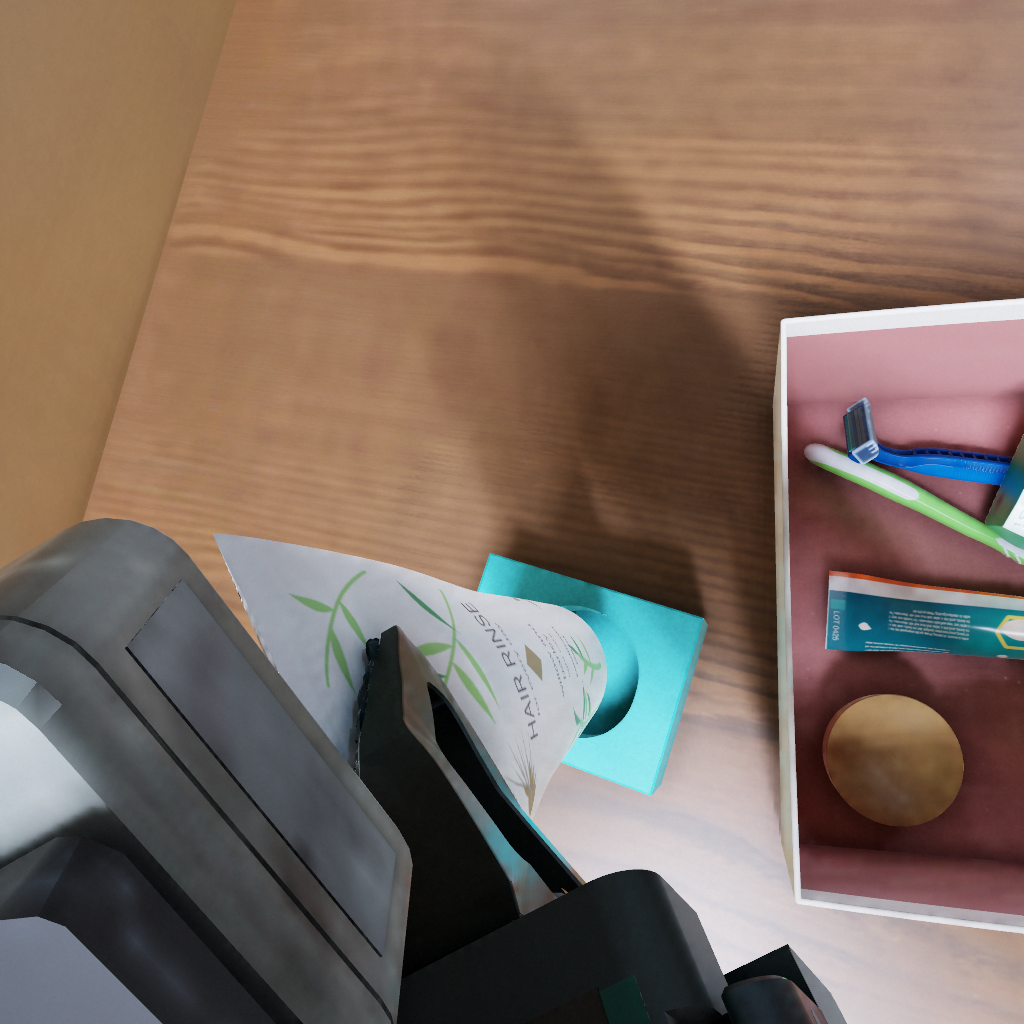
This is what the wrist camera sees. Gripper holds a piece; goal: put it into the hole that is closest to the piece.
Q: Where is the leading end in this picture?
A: (540, 671)
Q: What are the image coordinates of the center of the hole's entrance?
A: (575, 670)
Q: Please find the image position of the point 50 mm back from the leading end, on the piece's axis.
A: (510, 681)
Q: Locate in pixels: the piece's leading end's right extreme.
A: (607, 670)
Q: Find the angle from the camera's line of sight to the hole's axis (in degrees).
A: 11 degrees
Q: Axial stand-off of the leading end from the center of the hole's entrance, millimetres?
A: Can't tell exactly from nearly end-on: roughly 7 to 43 mm. A look from the side would help.
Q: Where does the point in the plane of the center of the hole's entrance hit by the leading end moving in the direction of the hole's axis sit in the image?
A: (558, 672)
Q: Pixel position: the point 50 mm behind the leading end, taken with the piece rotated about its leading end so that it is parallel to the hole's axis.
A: (503, 668)
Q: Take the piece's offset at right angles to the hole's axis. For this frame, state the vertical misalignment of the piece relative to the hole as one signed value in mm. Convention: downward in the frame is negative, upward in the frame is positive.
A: -0.7 mm
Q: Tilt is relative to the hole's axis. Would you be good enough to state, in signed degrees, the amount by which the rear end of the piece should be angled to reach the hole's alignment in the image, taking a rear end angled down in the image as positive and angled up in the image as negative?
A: -5°
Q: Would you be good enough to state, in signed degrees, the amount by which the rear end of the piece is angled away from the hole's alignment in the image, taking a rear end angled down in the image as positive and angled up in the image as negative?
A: +5°
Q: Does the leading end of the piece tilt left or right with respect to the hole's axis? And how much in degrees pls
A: left, 3 degrees
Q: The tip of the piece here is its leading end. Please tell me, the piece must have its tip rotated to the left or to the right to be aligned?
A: To the right.
